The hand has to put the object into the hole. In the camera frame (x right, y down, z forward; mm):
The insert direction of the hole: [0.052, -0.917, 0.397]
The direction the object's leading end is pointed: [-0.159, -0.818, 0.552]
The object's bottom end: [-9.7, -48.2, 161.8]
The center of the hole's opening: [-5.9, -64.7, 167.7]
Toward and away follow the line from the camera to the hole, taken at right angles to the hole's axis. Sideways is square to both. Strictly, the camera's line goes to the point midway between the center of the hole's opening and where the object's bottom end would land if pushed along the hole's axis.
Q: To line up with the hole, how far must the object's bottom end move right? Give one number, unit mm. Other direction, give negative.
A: 2.7
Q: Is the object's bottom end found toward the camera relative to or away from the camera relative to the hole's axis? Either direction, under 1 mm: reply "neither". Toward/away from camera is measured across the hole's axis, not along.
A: away
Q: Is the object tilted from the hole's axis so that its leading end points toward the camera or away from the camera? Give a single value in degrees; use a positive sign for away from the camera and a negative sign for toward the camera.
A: 12
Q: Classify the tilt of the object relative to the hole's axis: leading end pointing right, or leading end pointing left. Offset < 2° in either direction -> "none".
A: left
